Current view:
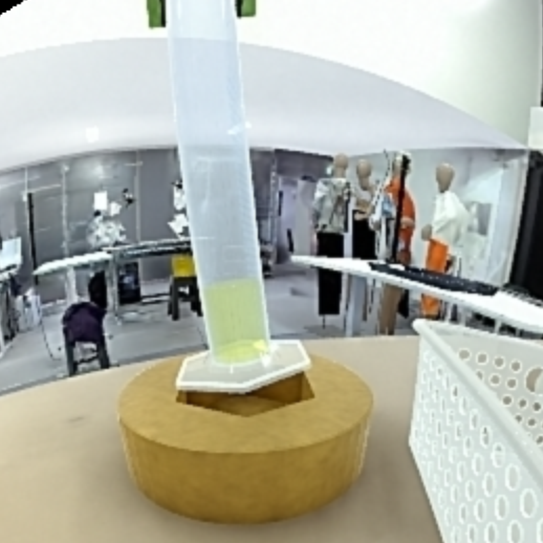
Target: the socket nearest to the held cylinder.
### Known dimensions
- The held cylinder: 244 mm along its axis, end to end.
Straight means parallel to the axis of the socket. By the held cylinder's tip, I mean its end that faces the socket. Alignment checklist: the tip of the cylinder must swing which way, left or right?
left
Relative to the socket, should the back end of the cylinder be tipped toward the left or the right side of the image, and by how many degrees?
Toward the right side, 8 degrees
